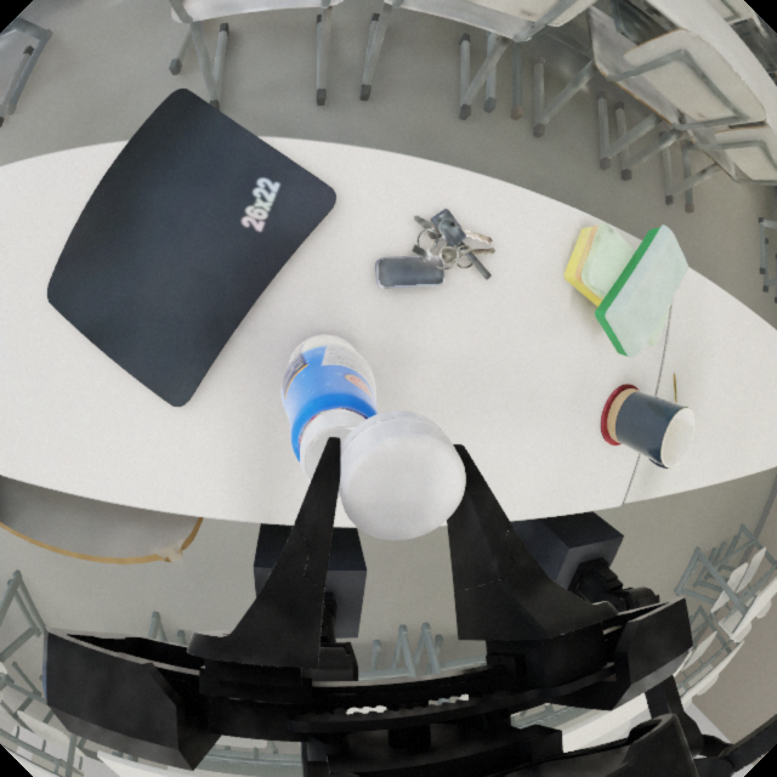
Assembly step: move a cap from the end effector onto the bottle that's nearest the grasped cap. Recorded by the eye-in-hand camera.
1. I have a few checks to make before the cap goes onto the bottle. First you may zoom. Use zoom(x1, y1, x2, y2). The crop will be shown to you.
zoom(270, 300, 560, 590)
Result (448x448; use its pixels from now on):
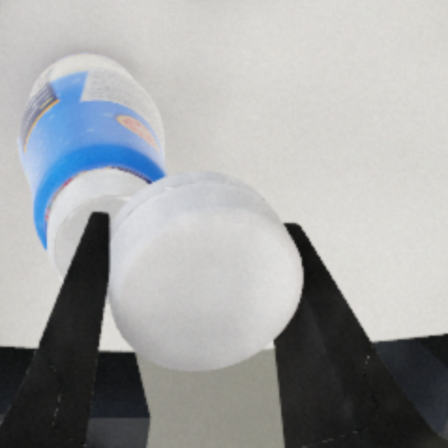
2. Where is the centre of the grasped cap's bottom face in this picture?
(192, 251)
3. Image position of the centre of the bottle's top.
(112, 250)
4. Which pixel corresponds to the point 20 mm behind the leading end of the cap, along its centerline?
(211, 300)
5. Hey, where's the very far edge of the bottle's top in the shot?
(132, 300)
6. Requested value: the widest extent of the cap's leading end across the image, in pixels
177 px
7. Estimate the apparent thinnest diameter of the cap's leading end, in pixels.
151 px
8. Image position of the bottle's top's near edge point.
(91, 195)
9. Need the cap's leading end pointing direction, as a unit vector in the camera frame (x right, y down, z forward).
[-0.18, -0.30, 0.94]
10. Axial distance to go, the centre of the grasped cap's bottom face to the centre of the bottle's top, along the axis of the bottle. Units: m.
0.0200 m
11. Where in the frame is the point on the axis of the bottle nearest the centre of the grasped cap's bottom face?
(120, 286)
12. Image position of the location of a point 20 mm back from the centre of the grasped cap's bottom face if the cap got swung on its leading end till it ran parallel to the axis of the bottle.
(214, 293)
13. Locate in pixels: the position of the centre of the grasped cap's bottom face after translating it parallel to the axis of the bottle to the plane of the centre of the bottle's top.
(175, 220)
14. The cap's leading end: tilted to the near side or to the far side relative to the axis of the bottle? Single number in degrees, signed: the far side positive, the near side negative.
-3.6
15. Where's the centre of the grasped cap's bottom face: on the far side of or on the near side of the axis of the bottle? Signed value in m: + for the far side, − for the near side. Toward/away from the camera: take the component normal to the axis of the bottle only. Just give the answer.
-0.0024
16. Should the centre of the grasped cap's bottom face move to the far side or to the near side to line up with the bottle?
far side
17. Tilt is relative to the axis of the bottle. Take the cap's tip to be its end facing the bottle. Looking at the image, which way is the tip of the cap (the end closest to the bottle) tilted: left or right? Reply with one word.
right
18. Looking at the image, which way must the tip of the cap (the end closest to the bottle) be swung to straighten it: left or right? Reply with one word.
left
